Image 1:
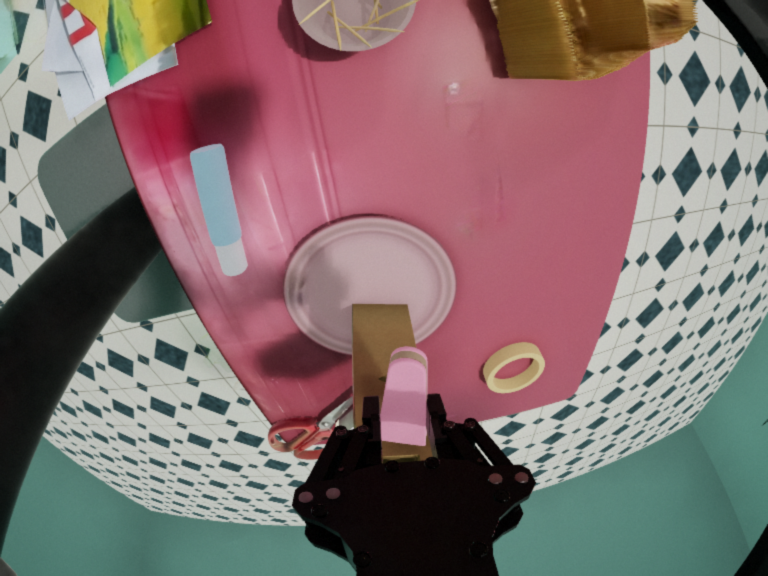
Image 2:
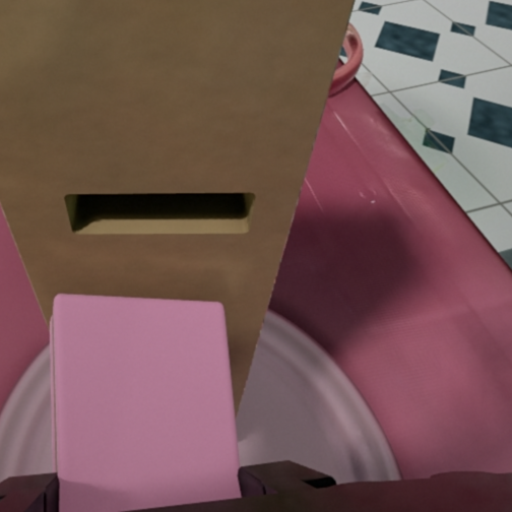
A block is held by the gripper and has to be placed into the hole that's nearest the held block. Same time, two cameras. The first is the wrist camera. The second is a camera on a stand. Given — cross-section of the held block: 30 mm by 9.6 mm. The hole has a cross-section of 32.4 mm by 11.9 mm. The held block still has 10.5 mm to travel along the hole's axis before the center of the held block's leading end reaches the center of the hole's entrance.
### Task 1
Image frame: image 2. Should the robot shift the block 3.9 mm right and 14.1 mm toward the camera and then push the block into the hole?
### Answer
Not yet. Swing the block's tail end 4° left and 2° away from the camera, pivoting on its leading end. Turn it 14° counterclockwise, as seen from its tail end. Then make that move, and slide it straight in.
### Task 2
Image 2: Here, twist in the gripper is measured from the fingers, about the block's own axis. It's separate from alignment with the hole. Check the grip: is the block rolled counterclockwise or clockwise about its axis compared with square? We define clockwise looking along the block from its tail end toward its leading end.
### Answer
clockwise
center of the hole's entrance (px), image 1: (394, 464)
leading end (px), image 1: (401, 436)
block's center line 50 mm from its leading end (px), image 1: (406, 393)
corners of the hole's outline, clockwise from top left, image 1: (368, 456), (419, 454), (422, 471), (369, 473)
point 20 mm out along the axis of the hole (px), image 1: (398, 450)
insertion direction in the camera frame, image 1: [-0.08, 0.80, 0.59]
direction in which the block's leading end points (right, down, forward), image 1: [-0.01, 0.78, 0.62]
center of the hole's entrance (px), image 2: (159, 214)
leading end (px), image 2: (136, 308)
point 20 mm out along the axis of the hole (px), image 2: (160, 326)
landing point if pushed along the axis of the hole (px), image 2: (138, 256)
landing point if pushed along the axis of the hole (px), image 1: (399, 444)
